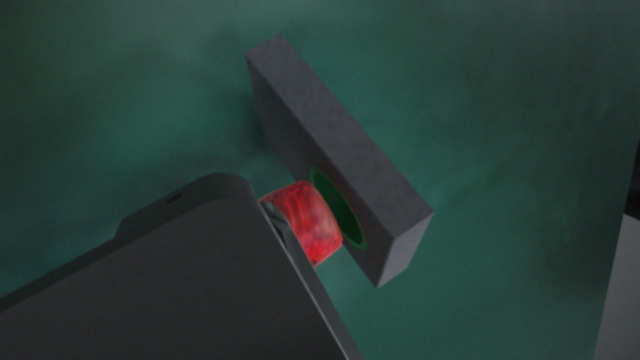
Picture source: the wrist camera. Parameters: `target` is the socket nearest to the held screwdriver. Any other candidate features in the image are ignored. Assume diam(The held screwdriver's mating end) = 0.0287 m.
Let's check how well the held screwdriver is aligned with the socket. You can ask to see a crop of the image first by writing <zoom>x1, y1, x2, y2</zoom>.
<zoom>230, 90, 420, 280</zoom>
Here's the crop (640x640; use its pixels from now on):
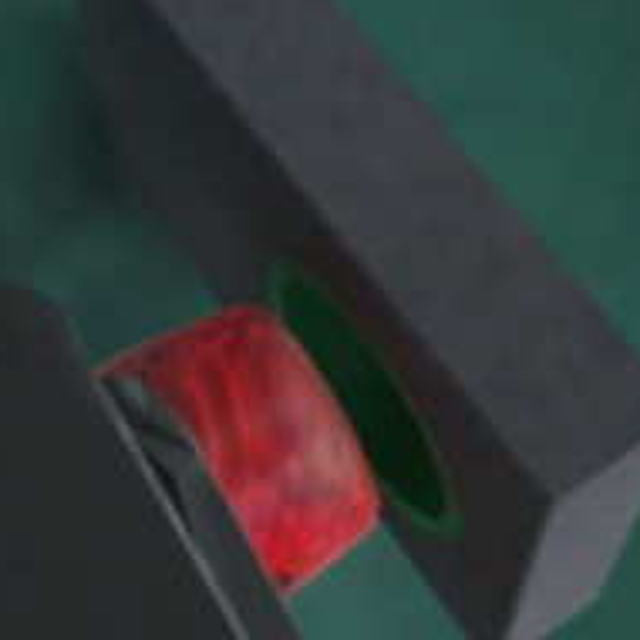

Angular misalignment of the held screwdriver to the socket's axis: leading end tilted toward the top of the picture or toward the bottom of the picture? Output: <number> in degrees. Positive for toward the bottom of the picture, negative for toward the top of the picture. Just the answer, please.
3

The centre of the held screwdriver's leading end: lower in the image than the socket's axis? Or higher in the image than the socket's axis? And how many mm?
1.6 mm higher

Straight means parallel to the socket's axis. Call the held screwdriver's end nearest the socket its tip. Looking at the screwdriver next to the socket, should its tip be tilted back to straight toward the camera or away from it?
Its tip should be tilted back away from the camera.

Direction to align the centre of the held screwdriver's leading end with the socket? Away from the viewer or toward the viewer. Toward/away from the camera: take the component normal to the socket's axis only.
away

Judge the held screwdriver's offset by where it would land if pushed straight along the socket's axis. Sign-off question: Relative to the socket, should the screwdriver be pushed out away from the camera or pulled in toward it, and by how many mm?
Out away from the camera, 14.7 mm

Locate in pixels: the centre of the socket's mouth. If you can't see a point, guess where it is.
(360,399)

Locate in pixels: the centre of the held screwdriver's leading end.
(322,407)

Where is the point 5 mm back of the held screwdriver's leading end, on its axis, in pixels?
(279,431)

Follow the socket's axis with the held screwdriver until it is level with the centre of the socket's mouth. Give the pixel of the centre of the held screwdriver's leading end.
(381,369)
